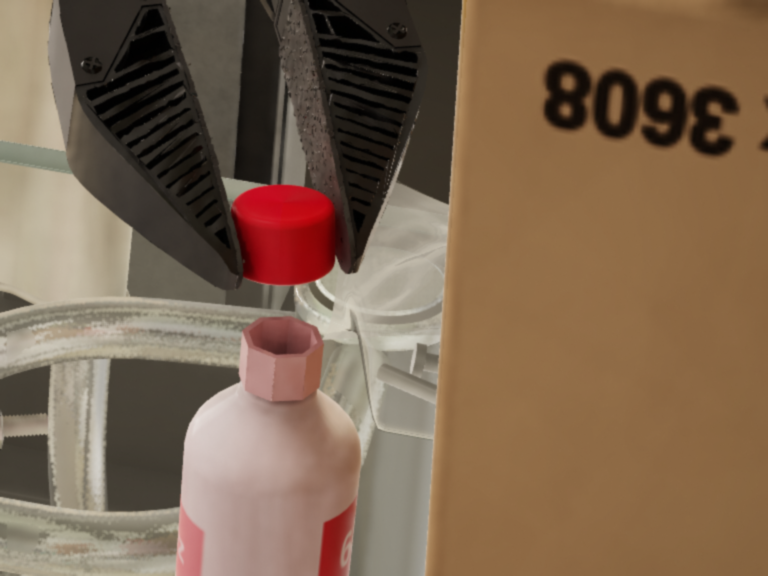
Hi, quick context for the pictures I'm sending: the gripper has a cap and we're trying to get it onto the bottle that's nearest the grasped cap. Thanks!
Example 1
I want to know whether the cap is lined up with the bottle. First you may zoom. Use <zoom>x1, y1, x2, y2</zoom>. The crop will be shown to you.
<zoom>150, 130, 430, 410</zoom>
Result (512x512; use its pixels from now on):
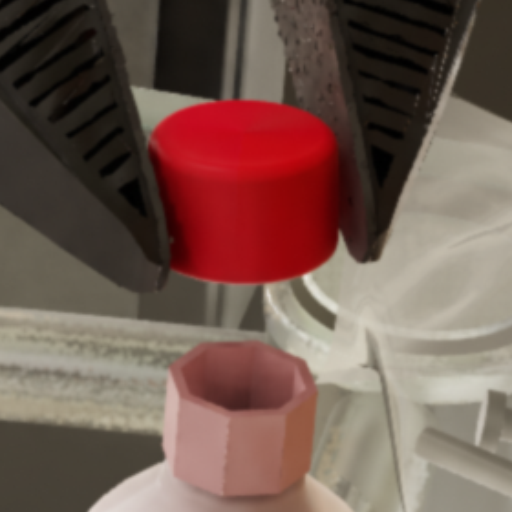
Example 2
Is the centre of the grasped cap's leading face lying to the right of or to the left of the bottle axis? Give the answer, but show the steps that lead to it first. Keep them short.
Bottom at [241, 248], bottle at [244, 378]
Gap along the axis ≈ 17.1 mm
Pushed straight on, it lands at [232, 365]
Its miss has a component of 13.3 px left
Scale that way ≈ 8.01 px/mm
Offset = 13.3 / 8.01 = 1.7 mm
=> left
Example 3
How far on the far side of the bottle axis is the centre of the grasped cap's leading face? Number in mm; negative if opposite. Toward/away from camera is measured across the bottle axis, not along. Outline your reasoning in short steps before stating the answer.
Bottom at [241, 248], bottle at [244, 378]
Gap along the axis ≈ 17.1 mm
Pushed straight on, it lands at [232, 365]
Its miss has a component of 11.8 px to the far side
Scale that way ≈ 4.2 px/mm
Offset = 11.8 / 4.2 = 2.8 mm
=> 2.8
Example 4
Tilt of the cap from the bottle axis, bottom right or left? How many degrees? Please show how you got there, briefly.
Bottom at [241, 248]
10 mm back along its center line: [242, 174]
If it were straight, that would be at [247, 177]
The difference has a component of 4.5 px left
At about 8.16 px/mm, that's 4.5 / 8.16 = 0.6 mm
Its tail end leans asin(0.6 / 10) = 3° that way, so its bottom points right
=> right, 3°
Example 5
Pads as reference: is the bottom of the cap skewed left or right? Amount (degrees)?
left, 2°
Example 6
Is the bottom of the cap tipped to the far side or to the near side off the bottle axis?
near side
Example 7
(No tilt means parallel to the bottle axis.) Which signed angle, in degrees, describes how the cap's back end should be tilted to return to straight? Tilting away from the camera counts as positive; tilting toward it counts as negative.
-5°
